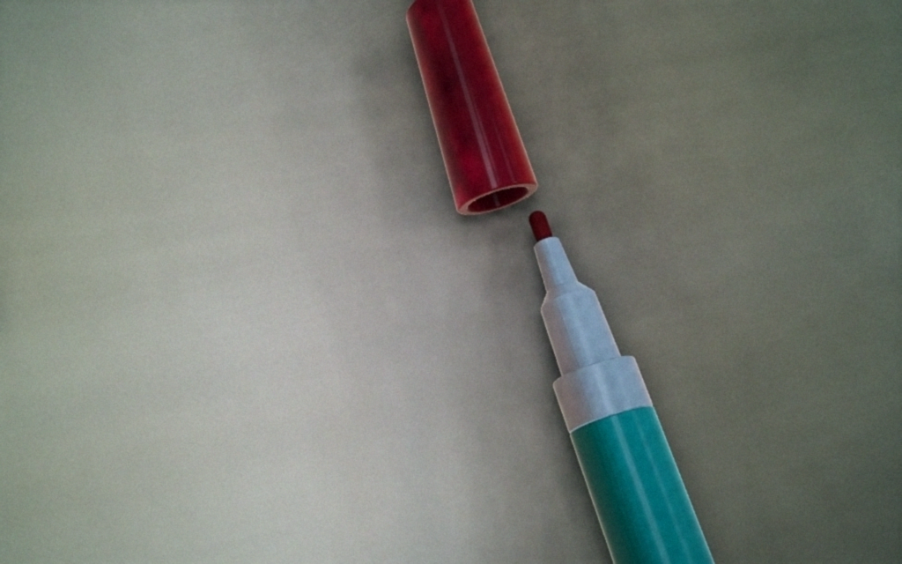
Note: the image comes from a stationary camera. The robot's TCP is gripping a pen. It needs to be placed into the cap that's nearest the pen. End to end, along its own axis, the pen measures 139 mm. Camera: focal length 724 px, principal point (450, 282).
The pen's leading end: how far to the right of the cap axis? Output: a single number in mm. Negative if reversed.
6.3
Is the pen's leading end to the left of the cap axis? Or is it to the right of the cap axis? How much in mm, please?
6.3 mm right
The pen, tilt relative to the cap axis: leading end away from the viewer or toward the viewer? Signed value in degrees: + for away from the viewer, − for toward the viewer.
11
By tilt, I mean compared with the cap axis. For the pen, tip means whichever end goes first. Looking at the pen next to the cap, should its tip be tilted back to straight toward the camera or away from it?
Its tip should be tilted back toward the camera.
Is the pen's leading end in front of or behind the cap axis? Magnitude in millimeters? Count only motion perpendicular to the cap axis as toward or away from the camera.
4.2 mm behind
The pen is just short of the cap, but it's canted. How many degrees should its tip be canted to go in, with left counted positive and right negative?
-2°
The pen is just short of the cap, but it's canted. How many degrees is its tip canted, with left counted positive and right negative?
+2°
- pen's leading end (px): (534, 212)
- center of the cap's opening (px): (497, 199)
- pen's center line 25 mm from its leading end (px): (576, 325)
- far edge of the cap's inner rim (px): (500, 206)
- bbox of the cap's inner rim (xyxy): [468, 187, 527, 211]
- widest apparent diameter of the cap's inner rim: 63 px
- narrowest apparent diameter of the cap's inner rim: 15 px
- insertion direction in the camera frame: [-0.28, -0.95, 0.16]
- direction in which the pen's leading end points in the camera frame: [-0.28, -0.90, 0.34]
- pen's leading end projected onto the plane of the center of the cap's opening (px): (529, 194)
